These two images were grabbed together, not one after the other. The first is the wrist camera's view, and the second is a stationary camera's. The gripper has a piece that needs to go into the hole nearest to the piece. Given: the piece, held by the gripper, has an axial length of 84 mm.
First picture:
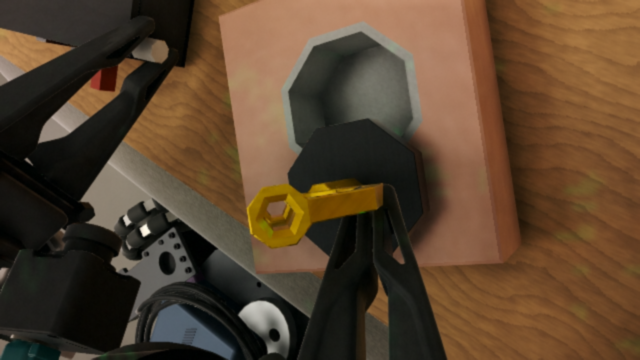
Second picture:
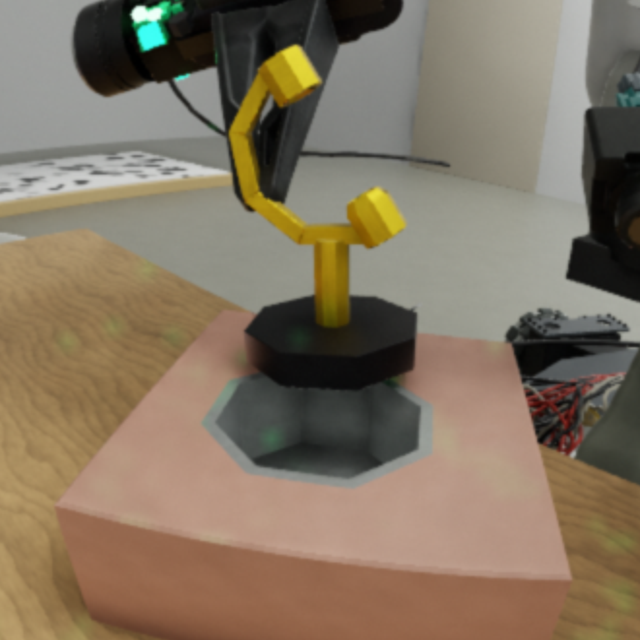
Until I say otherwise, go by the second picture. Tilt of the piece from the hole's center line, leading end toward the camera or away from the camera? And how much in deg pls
1° toward

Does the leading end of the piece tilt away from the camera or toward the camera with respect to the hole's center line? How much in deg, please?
1° toward

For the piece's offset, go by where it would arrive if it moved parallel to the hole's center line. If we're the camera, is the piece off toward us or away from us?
away from us

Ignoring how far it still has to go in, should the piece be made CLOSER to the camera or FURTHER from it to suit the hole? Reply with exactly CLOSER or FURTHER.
CLOSER

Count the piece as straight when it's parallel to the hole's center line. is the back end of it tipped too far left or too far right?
left

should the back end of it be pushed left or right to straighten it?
right

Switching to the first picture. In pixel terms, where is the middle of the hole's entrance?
(346, 104)

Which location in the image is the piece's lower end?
(361, 189)

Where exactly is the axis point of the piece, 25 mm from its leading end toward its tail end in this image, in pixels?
(332, 196)

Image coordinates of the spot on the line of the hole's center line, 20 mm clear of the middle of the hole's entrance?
(317, 100)

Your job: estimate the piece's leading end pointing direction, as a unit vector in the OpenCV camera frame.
[0.43, -0.07, 0.90]

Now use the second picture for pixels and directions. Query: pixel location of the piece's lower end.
(334, 354)

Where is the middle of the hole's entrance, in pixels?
(321, 415)

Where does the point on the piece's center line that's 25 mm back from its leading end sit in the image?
(331, 268)

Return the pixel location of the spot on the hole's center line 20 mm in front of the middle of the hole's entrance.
(324, 338)

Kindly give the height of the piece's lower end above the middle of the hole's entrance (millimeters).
1.8

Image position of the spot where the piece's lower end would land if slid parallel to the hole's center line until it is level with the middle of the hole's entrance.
(333, 359)

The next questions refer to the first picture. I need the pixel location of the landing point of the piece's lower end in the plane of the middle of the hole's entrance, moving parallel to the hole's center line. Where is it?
(364, 189)
